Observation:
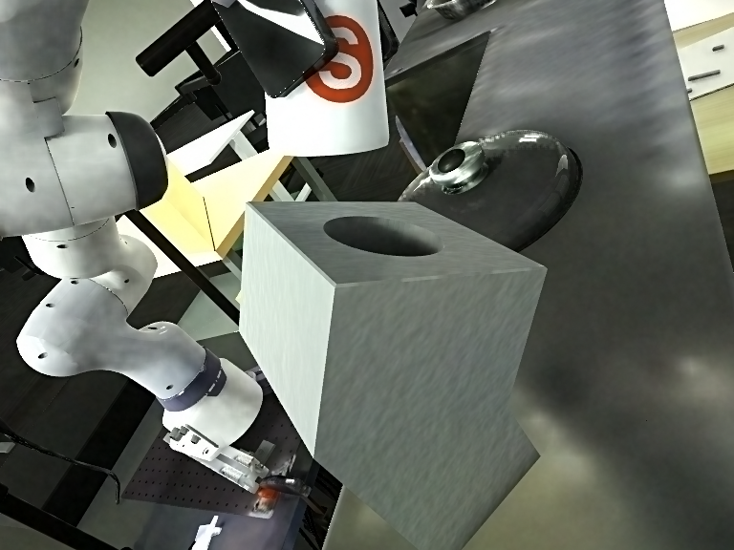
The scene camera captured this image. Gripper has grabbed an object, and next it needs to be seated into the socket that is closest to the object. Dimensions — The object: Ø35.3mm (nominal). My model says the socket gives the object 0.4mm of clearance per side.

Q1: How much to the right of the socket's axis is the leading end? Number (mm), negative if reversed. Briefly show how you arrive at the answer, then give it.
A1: Leading end at [329, 147], socket at [384, 234]
Gap along the axis ≈ 21.2 mm
Pushed straight in, it lands at [322, 216]
Its miss has a component of 63.6 px left
Scale that way ≈ 3.3 px/mm
Offset = 63.6 / 3.3 = 19.3 mm
=> -19.3
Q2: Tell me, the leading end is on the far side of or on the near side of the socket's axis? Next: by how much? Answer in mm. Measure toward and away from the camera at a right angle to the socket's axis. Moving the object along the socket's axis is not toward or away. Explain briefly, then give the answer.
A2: Leading end at [329, 147], socket at [384, 234]
Gap along the axis ≈ 21.2 mm
Pushed straight in, it lands at [322, 216]
Its miss has a component of 9.1 px to the far side
Scale that way ≈ 0.93 px/mm
Offset = 9.1 / 0.93 = 9.8 mm
=> 9.8 mm to the far side
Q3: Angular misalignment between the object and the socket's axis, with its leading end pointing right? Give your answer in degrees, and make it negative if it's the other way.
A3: 11
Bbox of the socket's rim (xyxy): [323, 216, 444, 256]
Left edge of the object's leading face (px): [271, 150]
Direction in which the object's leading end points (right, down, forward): [0.05, 0.93, 0.37]
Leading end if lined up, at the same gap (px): [395, 162]
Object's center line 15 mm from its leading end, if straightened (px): [335, 94]
